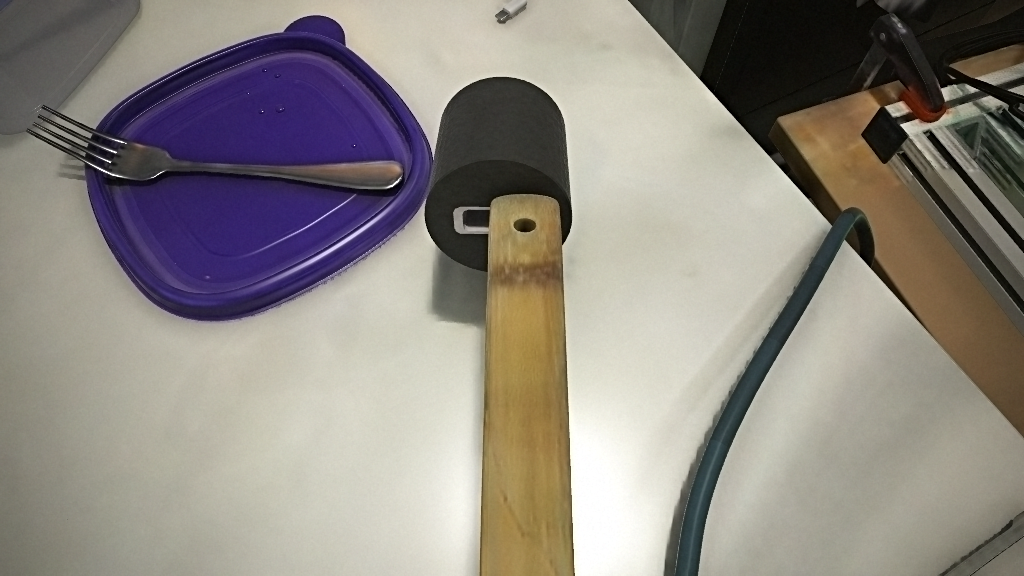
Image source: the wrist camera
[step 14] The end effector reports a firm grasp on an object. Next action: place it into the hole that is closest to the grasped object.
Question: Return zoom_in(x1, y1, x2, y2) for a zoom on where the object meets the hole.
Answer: zoom_in(380, 80, 690, 390)
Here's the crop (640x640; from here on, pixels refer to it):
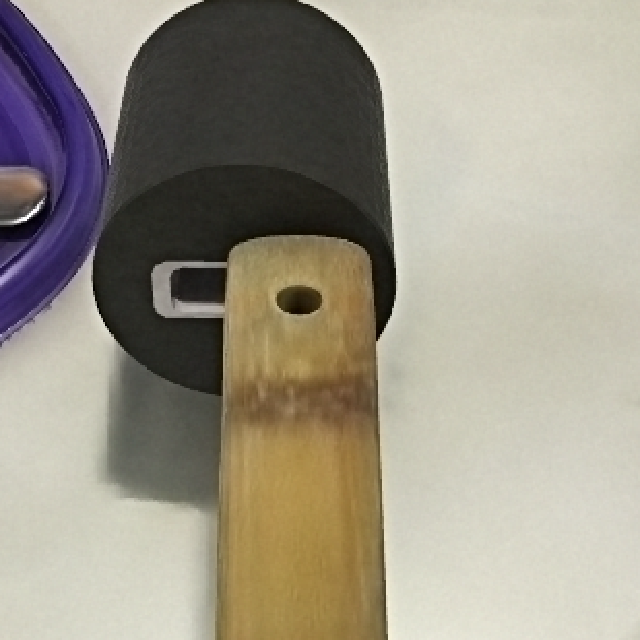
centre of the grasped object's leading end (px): [298, 249]
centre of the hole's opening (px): [244, 290]
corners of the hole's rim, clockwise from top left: [169, 267], [318, 268], [317, 313], [172, 312]
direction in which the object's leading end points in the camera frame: [0.01, -0.70, 0.71]
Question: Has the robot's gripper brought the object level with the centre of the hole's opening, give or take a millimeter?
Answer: no
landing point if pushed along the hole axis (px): [298, 237]
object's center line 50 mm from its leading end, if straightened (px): [296, 454]
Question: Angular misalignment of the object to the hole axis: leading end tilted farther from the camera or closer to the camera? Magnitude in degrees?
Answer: farther, 1 degree
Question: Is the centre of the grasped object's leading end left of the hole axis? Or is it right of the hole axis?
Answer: right
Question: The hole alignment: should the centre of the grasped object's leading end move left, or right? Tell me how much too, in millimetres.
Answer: left, 9.5 mm
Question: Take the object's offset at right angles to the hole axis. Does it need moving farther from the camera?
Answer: Yes.
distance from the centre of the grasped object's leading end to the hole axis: 15.7 mm
